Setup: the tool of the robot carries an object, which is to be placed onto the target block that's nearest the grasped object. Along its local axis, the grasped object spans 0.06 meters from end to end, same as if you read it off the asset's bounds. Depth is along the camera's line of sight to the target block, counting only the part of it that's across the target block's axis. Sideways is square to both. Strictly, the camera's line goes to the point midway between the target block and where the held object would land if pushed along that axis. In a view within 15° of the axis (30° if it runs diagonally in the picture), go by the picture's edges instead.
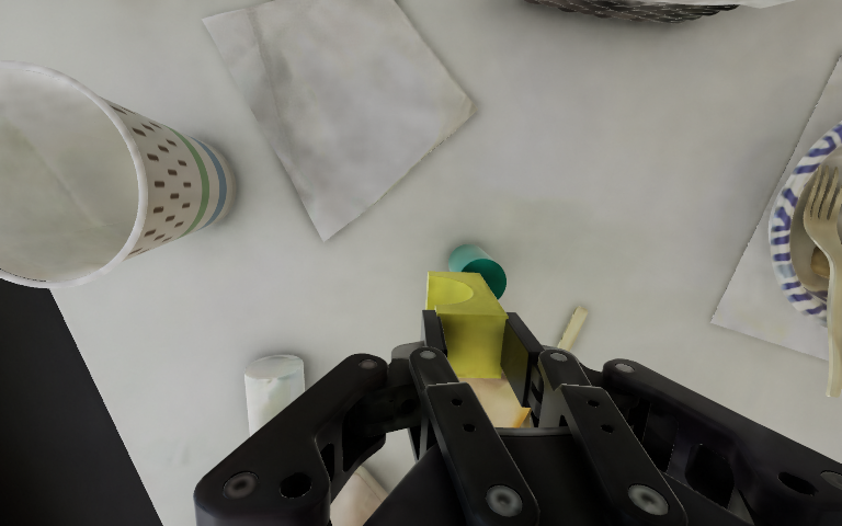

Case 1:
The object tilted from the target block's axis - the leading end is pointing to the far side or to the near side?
Near side
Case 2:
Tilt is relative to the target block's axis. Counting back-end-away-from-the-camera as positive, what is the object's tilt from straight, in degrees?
4.4 degrees
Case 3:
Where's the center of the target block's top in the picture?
[482, 283]
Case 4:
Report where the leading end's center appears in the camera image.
[451, 296]
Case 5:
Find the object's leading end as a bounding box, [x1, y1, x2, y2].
[424, 270, 479, 320]
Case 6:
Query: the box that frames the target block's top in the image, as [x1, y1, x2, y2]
[457, 258, 507, 306]
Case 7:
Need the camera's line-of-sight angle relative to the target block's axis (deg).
17.7
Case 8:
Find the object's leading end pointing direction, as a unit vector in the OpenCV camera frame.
[-0.05, -0.27, 0.96]
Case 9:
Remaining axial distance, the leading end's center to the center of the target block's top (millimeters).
3.6 mm
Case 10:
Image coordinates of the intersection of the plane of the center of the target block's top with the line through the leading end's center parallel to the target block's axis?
[451, 294]
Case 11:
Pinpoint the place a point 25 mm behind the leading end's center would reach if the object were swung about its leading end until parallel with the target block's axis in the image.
[457, 309]
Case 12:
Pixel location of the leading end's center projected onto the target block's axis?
[483, 284]
